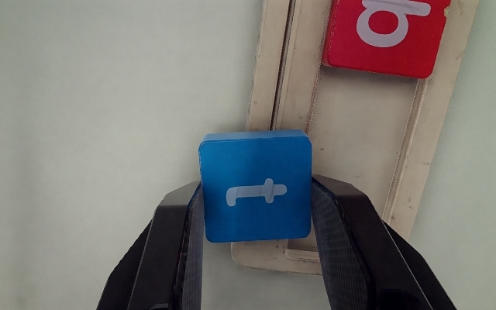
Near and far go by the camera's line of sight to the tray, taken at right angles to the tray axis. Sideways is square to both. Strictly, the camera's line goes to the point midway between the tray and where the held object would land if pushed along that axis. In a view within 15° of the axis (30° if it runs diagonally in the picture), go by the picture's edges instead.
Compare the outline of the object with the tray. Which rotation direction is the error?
Counterclockwise
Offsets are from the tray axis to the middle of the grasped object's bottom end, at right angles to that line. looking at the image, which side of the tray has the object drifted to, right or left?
left
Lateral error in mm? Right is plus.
-28 mm
